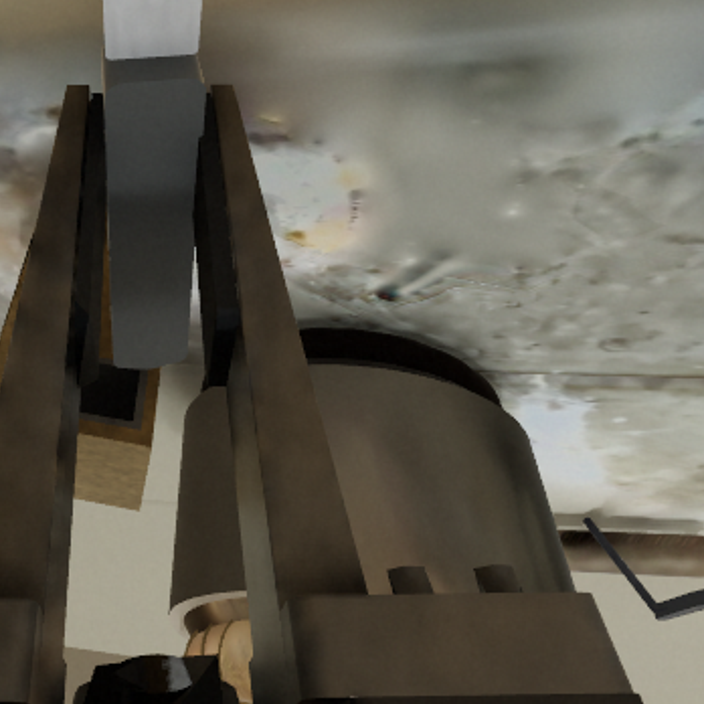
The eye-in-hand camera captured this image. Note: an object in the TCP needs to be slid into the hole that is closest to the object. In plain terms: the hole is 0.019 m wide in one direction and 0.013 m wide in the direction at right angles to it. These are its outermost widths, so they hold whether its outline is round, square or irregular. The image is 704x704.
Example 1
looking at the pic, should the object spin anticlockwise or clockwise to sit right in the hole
clockwise
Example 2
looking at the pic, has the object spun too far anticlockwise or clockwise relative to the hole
anticlockwise
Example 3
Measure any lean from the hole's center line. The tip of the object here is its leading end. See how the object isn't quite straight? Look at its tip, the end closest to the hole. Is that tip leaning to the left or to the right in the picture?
Right
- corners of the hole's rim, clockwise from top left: (74, 358), (140, 370), (133, 422), (62, 408)
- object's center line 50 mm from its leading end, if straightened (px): (164, 229)
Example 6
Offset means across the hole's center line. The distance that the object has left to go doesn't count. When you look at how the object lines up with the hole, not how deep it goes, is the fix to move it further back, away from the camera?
No
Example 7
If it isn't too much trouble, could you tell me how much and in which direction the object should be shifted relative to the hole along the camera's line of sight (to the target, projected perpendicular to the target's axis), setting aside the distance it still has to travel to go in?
2.5 mm toward the camera
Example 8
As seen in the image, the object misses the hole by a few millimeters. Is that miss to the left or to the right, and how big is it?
To the right, 10.6 mm
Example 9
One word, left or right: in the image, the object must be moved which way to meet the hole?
left
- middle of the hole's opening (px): (102, 389)
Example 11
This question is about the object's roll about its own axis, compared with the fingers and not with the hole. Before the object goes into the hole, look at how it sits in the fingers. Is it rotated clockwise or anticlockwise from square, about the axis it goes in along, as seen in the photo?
It's rotated anticlockwise from square.
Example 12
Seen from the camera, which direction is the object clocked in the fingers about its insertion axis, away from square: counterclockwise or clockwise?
counterclockwise
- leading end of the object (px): (147, 344)
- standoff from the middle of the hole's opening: 23.0 mm
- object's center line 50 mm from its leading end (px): (149, 228)
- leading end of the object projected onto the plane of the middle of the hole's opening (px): (142, 384)
